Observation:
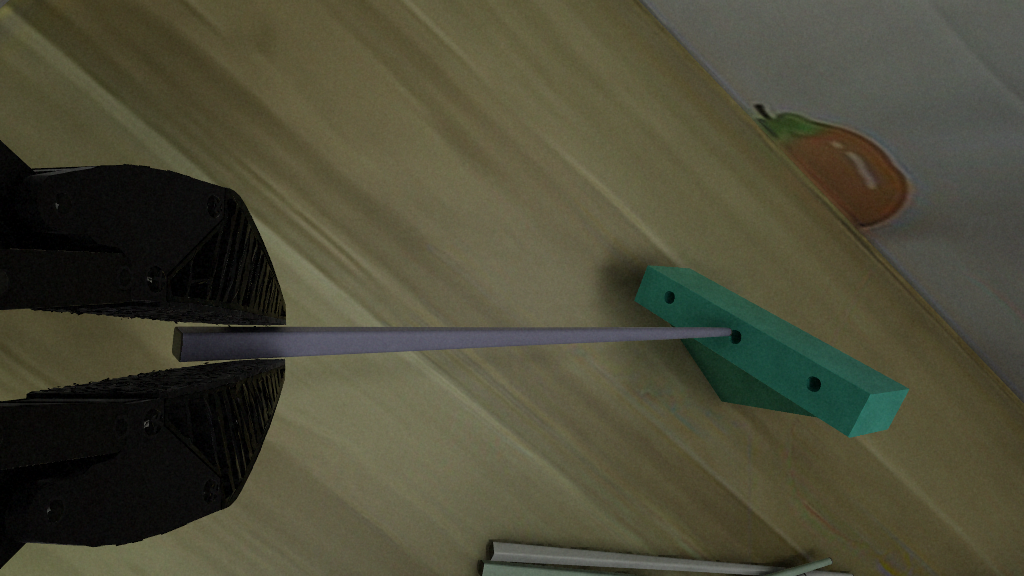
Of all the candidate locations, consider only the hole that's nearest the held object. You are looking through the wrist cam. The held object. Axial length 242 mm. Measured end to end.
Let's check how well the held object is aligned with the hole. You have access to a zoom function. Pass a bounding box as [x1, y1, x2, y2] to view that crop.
[670, 260, 770, 360]
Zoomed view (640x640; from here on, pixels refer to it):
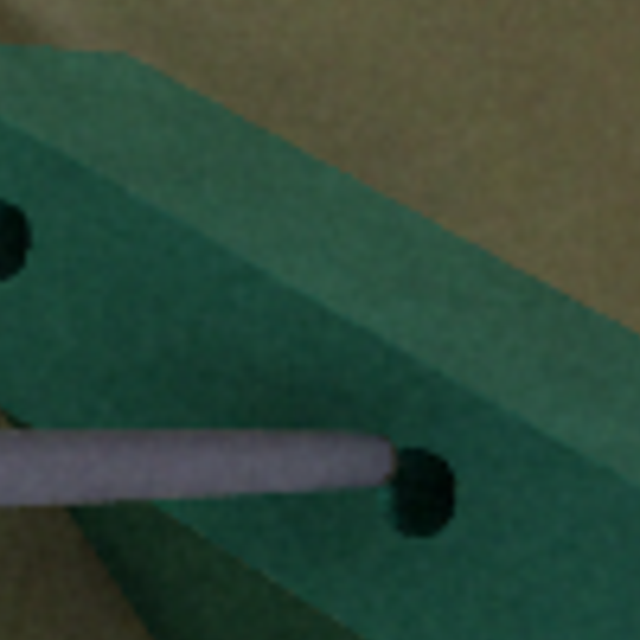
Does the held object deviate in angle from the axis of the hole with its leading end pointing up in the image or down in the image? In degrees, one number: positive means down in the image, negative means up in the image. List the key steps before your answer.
Leading end at (376, 459)
30 mm back along its center line: (127, 465)
If it were straight, that would be at (125, 464)
The difference has a component of 1.1 px down in the image
At about 14.58 px/mm, that's 1.1 / 14.58 = 0.1 mm
Its back end leans asin(0.1 / 30) = 0° that way
Answer: 0
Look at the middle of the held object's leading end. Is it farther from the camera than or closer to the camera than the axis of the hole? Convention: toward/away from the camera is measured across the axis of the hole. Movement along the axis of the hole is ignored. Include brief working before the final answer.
Leading end at (376, 459), hole at (416, 492)
Gap along the axis ≈ 2.3 mm
Pushed straight in, it lands at (394, 459)
Its miss has a component of 20.9 px farther from the camera
Scale that way ≈ 11.98 px/mm
Offset = 20.9 / 11.98 = 1.7 mm
Answer: Farther
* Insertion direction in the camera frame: [0.77, 0.03, 0.64]
